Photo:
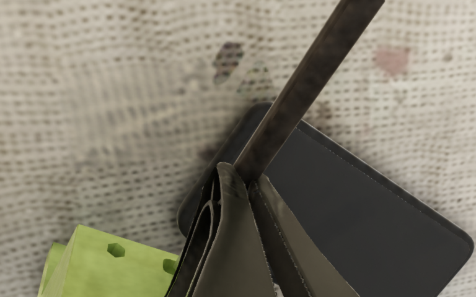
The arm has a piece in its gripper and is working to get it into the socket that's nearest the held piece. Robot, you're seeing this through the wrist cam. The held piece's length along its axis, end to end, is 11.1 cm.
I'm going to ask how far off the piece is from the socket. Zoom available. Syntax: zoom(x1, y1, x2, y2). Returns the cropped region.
zoom(130, 197, 230, 297)
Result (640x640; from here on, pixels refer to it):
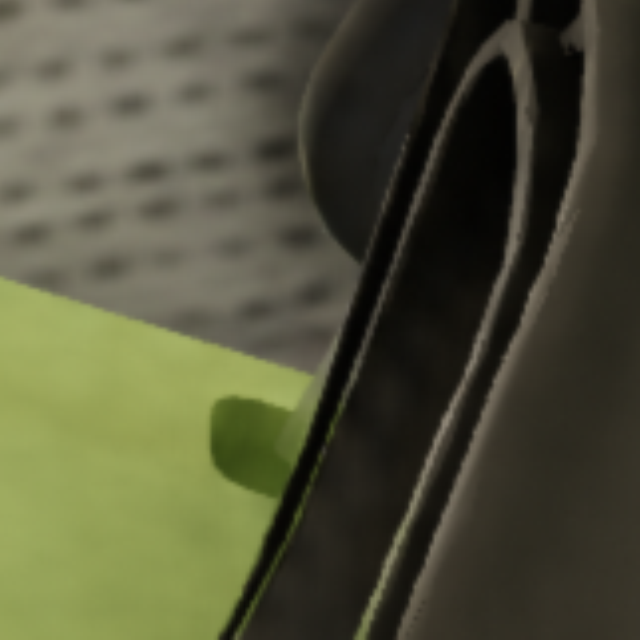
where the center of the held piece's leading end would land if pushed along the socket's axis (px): x=295, y=496

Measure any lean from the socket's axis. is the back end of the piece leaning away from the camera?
no

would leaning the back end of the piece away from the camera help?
yes

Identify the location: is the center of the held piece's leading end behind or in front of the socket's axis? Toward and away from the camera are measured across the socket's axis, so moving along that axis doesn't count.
in front

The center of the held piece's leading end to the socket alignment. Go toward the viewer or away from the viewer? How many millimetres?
2.3 mm away
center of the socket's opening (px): x=280, y=452
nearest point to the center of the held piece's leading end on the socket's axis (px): x=306, y=413
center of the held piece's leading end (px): x=322, y=456
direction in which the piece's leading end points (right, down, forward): [-0.43, 0.68, 0.60]
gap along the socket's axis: 3.2 mm
